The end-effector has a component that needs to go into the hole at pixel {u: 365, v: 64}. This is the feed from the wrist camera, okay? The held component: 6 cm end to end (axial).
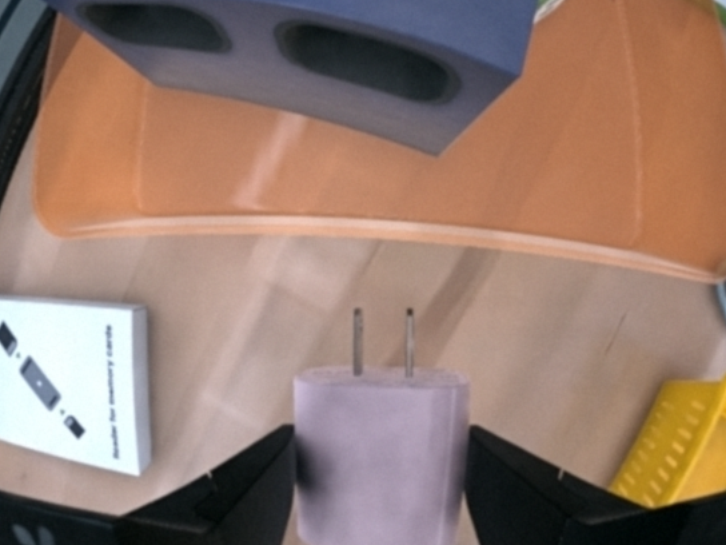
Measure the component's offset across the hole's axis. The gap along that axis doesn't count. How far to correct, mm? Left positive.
24 mm
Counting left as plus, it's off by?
-24 mm
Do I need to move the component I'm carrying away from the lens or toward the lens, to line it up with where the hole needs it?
I need to move it away from the lens.
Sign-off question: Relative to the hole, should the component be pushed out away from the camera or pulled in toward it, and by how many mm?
Out away from the camera, 6 mm
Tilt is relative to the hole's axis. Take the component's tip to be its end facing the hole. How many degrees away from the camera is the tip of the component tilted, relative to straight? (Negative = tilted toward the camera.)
7°
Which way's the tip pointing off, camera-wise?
Away from the camera.
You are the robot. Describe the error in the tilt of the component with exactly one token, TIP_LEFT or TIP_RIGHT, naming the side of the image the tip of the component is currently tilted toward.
TIP_LEFT
